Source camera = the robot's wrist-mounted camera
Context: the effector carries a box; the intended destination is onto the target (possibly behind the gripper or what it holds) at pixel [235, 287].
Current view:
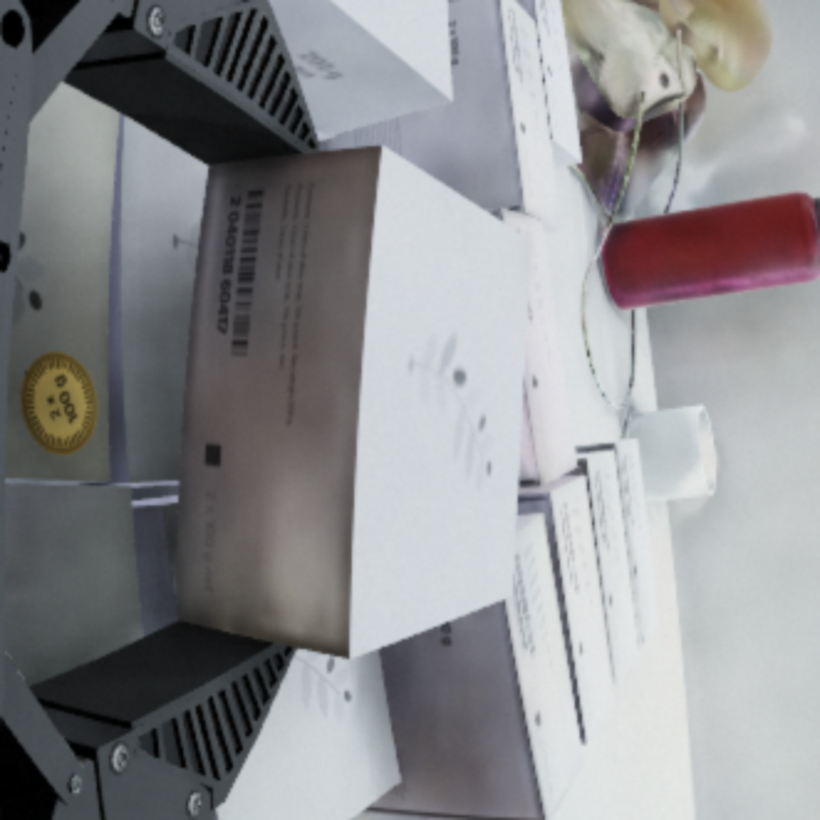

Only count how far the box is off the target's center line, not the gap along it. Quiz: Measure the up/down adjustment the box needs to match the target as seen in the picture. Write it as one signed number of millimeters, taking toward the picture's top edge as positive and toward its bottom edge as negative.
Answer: +32.8 mm
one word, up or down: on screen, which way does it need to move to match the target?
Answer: up
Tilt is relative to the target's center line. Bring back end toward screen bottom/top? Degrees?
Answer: Toward screen top, 9.0°
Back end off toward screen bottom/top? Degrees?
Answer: Toward screen bottom, 9.0°
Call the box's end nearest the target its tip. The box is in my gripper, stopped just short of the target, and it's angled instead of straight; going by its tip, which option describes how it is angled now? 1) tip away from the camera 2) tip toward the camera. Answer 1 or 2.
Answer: 1
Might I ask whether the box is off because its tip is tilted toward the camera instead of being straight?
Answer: No
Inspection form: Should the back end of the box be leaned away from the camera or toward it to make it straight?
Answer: The back end should be leaned 1.7° away from the camera.
